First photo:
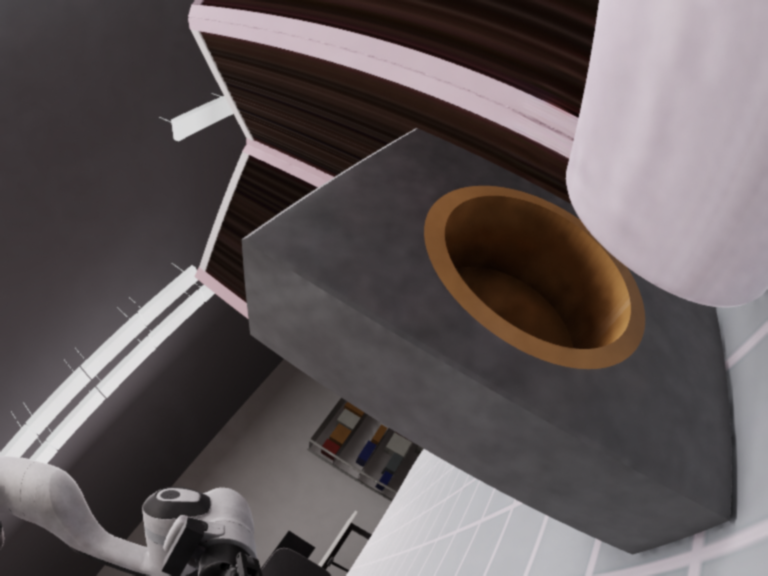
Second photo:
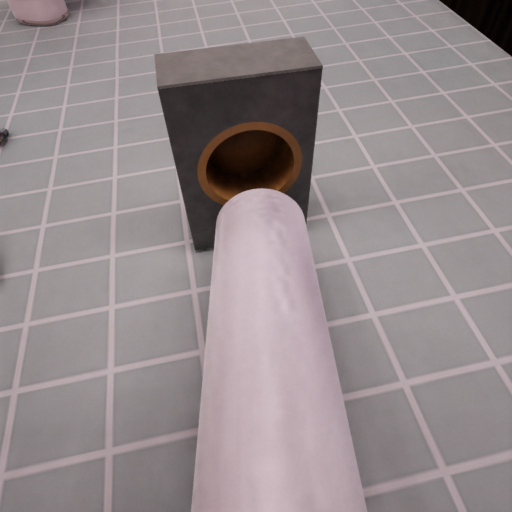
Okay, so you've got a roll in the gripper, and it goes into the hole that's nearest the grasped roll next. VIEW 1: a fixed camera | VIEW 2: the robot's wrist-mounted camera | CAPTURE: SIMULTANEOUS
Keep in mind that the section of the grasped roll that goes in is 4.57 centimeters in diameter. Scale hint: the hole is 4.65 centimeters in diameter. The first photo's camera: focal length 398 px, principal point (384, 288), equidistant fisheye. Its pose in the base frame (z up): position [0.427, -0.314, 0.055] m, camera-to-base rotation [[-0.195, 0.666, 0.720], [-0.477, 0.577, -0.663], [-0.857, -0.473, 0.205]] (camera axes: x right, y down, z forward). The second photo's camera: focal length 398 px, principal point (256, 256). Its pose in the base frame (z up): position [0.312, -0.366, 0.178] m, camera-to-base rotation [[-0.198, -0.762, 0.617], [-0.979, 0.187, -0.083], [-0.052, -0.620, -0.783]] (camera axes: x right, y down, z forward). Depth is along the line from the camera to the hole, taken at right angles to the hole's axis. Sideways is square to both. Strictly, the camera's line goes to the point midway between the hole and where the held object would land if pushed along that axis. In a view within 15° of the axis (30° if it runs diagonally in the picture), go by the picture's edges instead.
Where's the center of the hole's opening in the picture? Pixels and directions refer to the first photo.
(545, 260)

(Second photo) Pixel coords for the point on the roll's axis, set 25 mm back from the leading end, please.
(262, 256)

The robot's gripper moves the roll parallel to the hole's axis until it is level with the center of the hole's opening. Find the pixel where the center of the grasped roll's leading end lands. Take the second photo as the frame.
(251, 194)

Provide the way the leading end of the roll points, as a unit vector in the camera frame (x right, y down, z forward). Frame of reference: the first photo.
[0.06, 0.65, 0.76]

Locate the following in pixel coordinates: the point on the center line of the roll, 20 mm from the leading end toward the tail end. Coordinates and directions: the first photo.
(712, 124)

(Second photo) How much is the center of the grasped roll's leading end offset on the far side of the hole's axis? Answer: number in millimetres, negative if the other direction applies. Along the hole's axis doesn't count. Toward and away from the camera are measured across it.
17

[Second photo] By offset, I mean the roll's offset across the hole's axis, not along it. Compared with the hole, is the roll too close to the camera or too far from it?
Too far

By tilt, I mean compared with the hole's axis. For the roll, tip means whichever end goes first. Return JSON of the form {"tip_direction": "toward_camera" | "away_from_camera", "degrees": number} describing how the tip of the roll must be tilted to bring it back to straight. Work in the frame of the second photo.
{"tip_direction": "toward_camera", "degrees": 13}

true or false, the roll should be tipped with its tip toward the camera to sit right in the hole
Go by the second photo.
true

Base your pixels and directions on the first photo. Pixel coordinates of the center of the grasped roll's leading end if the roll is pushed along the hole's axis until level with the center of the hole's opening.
(610, 299)

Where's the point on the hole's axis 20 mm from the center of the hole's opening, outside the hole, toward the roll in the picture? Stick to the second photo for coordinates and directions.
(258, 195)

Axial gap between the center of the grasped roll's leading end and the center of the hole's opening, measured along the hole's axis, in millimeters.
24 mm

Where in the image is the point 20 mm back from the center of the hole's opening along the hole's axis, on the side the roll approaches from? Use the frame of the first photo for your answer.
(588, 186)

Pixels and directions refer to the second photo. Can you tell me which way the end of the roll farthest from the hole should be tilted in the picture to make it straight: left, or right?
Right

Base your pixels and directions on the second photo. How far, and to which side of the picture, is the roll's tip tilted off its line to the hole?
7° to the right

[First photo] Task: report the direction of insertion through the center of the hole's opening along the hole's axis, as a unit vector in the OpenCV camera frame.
[-0.20, 0.67, 0.72]

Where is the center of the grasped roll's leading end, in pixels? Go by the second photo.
(260, 225)

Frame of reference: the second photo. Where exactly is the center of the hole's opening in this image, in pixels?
(250, 169)

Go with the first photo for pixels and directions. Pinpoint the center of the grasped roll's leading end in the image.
(673, 216)
